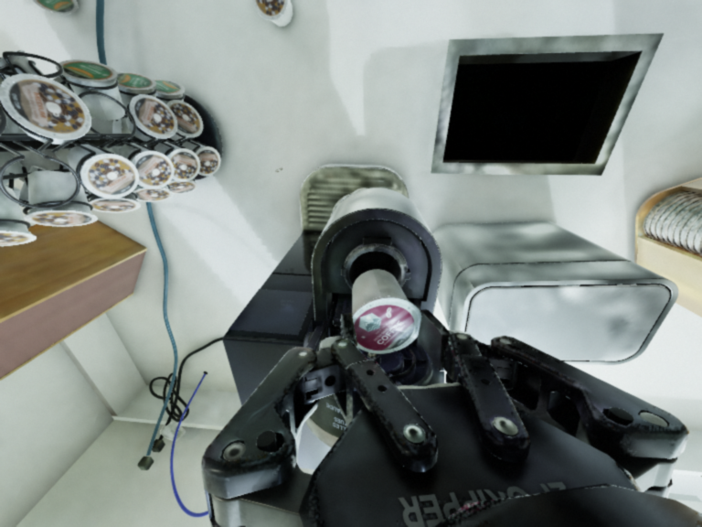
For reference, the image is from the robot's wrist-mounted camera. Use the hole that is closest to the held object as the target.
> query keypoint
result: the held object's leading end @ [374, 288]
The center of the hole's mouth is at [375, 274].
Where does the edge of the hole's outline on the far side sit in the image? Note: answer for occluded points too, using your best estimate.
[375, 296]
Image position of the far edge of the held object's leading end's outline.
[374, 306]
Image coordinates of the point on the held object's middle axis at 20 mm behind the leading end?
[379, 304]
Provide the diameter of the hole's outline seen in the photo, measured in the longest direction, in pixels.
51
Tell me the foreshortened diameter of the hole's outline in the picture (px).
44
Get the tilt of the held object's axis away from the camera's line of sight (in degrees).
36.8
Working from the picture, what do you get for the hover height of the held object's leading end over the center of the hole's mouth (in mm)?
22.7
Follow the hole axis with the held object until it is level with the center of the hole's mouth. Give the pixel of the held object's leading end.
[374, 274]
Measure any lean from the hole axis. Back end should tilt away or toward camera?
toward
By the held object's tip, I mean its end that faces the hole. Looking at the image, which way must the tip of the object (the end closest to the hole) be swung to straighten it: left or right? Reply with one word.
right
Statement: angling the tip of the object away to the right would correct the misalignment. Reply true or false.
true
